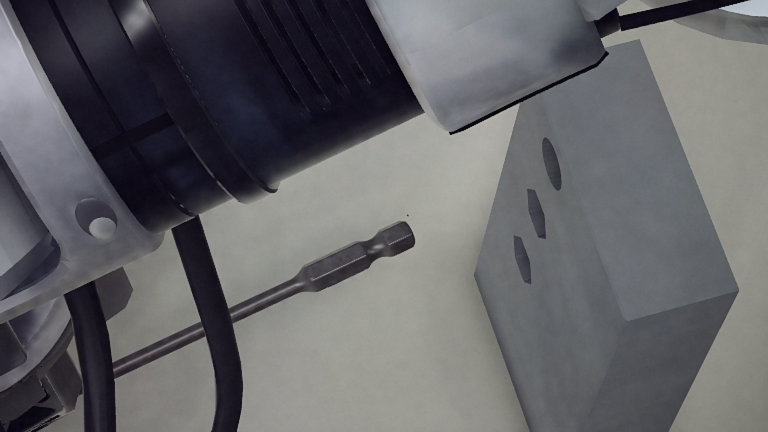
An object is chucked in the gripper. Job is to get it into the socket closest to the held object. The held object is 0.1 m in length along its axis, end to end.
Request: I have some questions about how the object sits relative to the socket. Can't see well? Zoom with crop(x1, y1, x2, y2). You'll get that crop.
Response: crop(260, 40, 590, 370)
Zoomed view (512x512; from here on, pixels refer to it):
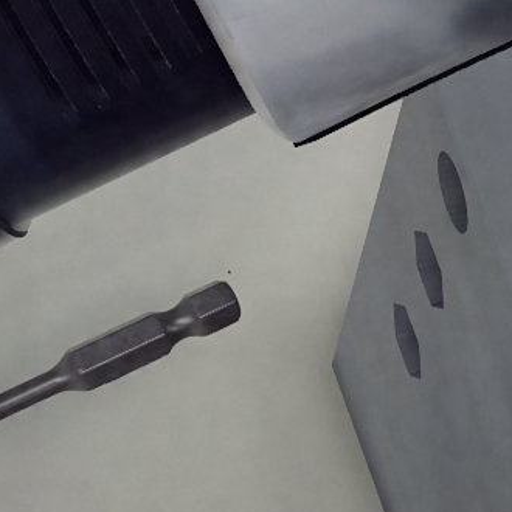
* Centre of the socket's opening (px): [429, 269]
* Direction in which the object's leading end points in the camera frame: [0.89, -0.41, 0.21]
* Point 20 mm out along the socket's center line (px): [300, 303]
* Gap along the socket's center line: 0.0302 m
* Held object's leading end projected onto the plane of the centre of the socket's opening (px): [429, 245]
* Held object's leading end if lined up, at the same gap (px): [234, 321]
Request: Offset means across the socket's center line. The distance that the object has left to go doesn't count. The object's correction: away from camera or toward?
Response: Away from the camera.
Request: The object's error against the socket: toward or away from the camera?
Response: Toward
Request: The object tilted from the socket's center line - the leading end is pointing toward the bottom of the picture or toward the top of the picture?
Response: Up
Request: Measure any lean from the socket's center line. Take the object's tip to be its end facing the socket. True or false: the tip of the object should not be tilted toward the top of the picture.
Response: True
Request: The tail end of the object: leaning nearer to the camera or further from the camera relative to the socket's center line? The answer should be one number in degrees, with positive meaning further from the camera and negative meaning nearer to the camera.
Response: -1
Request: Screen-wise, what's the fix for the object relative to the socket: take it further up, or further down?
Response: Take it further down on the screen.
